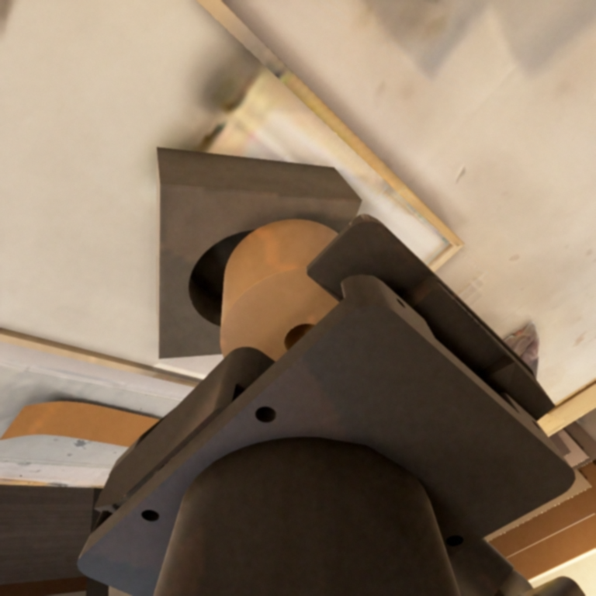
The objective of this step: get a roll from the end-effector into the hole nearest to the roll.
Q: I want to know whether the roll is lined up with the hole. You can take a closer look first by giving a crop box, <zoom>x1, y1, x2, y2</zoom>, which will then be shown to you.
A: <zoom>130, 100, 420, 390</zoom>
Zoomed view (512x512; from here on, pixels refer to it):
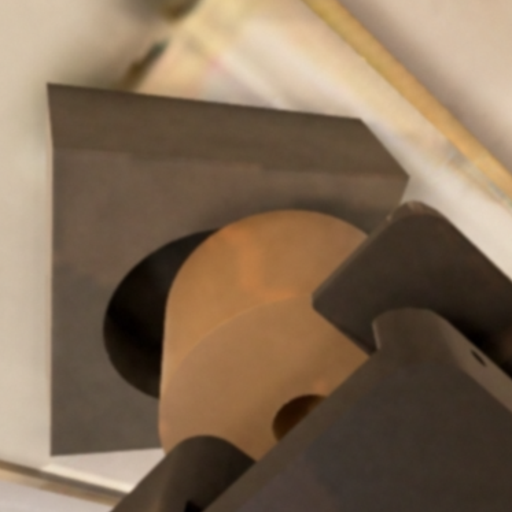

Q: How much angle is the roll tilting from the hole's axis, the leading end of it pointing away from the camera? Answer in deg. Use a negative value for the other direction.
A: 12

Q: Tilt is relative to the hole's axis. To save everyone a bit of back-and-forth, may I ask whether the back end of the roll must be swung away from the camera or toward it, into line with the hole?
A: Away

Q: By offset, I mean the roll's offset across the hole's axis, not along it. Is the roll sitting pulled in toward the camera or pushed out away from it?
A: Pulled in toward the camera, 4 mm.

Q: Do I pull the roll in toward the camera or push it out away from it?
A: Push it out away from the camera, 4 mm.

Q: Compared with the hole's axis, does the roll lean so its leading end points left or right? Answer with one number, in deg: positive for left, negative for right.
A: -7

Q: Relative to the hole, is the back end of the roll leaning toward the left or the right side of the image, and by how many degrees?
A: Toward the left side, 7 degrees

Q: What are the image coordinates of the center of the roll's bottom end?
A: [285, 320]

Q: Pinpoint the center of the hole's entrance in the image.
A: [219, 325]

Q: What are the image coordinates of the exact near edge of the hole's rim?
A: [181, 237]

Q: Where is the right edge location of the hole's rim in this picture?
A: [324, 285]

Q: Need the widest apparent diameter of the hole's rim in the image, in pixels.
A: 228 px

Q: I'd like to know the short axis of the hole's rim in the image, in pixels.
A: 170 px

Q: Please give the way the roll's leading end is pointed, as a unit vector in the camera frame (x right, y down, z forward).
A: [-0.13, -0.54, 0.83]

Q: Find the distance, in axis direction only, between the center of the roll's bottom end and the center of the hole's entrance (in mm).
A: 13 mm

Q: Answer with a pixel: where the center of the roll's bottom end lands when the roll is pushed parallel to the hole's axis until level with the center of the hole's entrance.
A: [273, 293]

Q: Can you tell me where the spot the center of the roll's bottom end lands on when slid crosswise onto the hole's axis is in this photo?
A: [229, 353]

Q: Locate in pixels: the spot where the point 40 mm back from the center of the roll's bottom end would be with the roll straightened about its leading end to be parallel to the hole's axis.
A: [330, 420]
